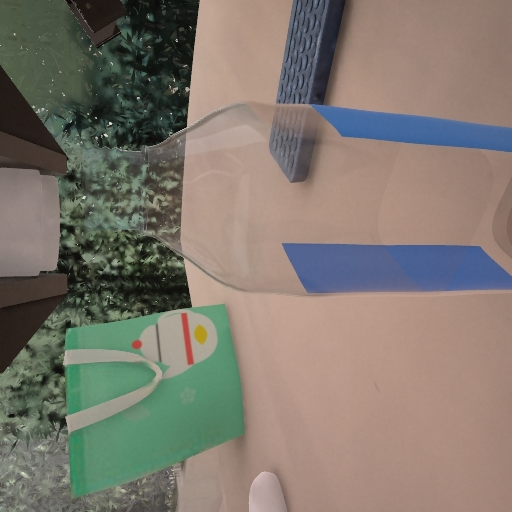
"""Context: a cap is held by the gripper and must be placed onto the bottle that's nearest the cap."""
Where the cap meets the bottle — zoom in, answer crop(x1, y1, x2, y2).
crop(0, 100, 300, 400)
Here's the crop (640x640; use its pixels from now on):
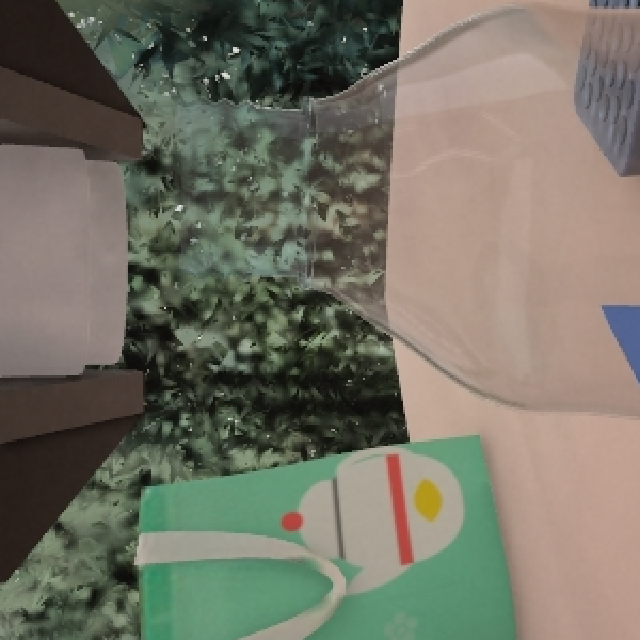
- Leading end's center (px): (116, 263)
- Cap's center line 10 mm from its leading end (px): (39, 261)
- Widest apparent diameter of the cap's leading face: 202 px
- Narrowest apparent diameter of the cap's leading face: 21 px
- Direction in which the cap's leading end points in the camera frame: [0.88, 0.00, 0.47]
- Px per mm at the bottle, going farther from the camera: 0.3
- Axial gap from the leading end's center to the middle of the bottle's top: 10.5 mm
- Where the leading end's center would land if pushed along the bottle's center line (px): (193, 265)
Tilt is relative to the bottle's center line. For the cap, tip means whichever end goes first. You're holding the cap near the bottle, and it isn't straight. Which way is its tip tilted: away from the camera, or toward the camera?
away
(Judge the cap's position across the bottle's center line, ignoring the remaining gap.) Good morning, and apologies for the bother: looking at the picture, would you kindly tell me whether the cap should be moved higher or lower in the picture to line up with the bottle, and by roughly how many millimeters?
Higher, by 11.2 mm
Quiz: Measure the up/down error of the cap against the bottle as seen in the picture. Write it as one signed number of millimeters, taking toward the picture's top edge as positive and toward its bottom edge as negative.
-11.2 mm
